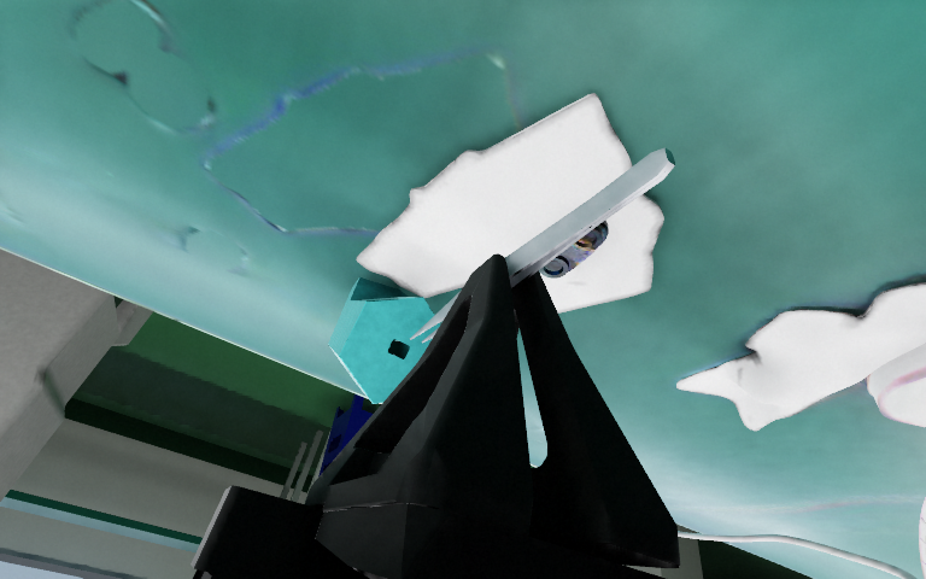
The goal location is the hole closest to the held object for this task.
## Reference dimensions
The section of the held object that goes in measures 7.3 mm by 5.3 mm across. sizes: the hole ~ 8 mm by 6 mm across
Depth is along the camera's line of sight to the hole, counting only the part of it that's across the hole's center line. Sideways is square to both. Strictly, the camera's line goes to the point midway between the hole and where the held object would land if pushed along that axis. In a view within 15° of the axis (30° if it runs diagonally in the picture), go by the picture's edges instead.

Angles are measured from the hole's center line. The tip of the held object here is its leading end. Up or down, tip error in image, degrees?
Down 26°
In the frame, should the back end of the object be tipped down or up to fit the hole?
down
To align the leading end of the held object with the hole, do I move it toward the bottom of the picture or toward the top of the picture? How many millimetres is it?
6 mm down
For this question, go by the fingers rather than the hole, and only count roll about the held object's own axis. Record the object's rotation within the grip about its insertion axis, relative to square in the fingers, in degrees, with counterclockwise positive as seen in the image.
+9°
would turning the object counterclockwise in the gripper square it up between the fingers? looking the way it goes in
no
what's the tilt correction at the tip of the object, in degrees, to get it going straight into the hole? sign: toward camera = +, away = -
-3°
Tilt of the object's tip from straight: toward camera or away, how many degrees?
Toward, 3°
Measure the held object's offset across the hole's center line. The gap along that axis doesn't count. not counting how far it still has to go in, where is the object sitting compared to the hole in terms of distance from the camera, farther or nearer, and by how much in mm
farther, 5 mm
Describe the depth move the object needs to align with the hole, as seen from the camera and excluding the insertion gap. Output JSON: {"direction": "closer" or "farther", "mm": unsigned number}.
{"direction": "closer", "mm": 5}
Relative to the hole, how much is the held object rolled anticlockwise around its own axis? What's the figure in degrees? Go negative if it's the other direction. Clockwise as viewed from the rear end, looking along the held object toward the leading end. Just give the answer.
10
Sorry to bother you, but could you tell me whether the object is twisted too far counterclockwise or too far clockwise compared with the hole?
Counterclockwise
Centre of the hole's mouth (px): [399, 349]
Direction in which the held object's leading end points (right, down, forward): [-0.53, 0.41, 0.74]
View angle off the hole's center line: 15°
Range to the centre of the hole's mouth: 17.7 cm
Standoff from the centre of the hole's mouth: 3 mm
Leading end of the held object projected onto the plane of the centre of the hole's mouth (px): [414, 340]
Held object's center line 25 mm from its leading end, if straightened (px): [436, 347]
